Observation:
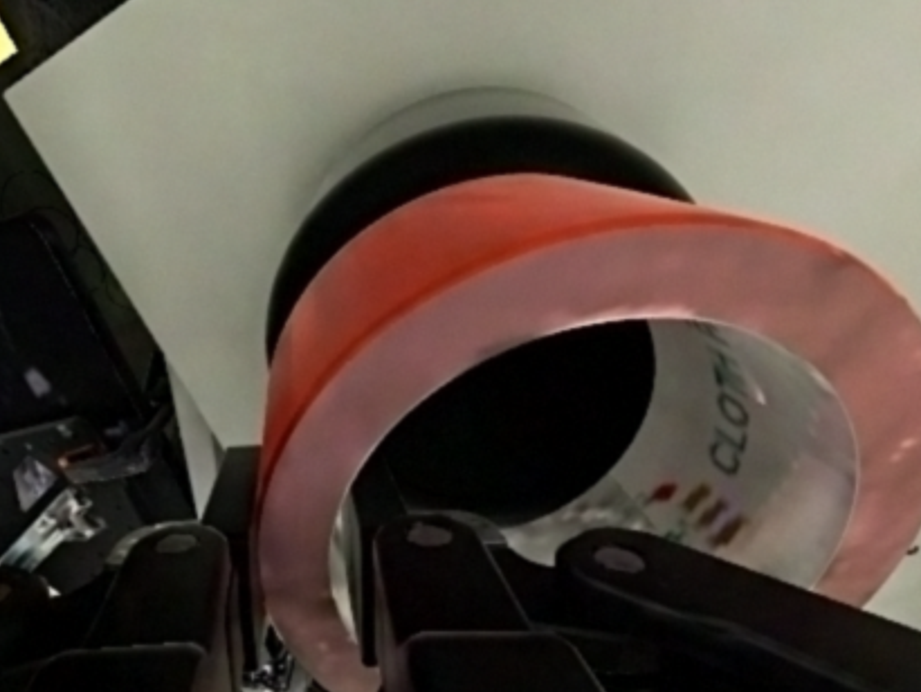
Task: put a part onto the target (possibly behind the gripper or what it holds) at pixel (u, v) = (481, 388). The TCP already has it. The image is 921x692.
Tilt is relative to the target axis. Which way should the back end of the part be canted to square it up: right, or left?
It should be canted left.
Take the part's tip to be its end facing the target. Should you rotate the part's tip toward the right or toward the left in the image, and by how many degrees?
Toward the right, 12.2°
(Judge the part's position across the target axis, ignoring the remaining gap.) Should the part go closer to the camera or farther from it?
Farther
